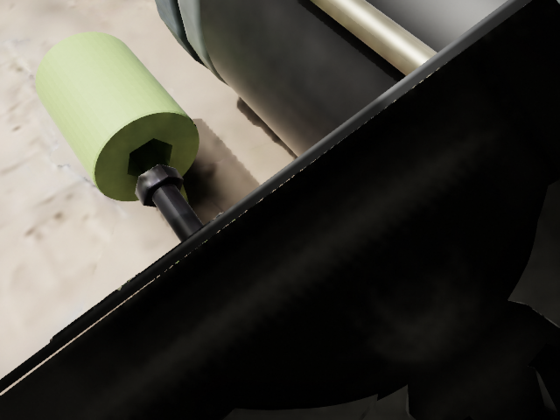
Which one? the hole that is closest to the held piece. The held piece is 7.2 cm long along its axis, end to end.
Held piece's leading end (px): (154, 179)
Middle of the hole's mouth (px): (150, 159)
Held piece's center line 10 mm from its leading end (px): (172, 205)
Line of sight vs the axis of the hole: 50 deg
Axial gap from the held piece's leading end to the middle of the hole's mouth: 3.8 mm
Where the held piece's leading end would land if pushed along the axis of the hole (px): (148, 171)
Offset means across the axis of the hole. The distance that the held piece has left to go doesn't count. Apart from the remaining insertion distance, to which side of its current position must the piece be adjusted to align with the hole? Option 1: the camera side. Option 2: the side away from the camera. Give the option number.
1
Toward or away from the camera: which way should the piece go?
Toward the camera
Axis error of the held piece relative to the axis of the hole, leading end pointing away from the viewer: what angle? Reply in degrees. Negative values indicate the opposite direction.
-4
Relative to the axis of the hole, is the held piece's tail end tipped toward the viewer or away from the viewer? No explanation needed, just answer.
Away
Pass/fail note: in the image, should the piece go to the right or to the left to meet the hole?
To the right
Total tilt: 4 deg
